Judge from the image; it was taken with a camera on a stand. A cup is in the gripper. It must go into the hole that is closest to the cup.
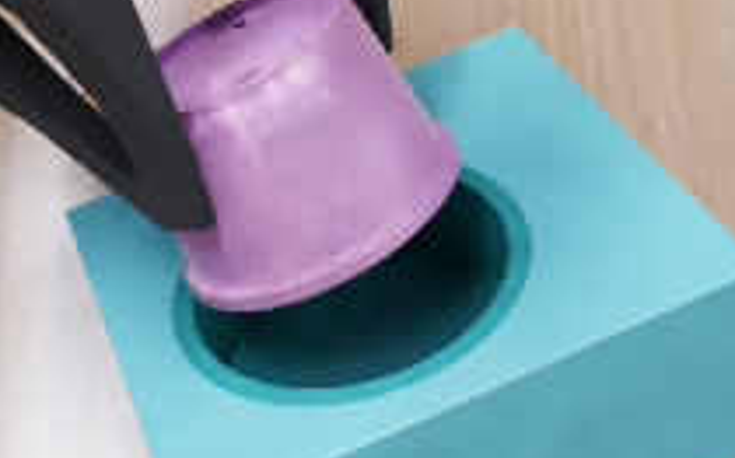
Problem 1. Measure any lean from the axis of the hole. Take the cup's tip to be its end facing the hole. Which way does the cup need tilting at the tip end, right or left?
Left
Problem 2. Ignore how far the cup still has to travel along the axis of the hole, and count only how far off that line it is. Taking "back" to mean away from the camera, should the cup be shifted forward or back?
forward
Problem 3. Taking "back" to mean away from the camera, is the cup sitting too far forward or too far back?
too far back
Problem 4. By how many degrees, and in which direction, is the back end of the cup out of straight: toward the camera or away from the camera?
11°, away from the camera
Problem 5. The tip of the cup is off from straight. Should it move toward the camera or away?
away
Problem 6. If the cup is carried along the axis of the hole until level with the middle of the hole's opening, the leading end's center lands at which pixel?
(335, 253)
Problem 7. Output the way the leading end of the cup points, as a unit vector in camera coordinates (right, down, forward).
[0.46, 0.82, 0.34]
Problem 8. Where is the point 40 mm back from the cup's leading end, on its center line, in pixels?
(229, 49)
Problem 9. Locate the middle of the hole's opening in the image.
(348, 269)
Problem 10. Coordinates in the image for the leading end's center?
(323, 214)
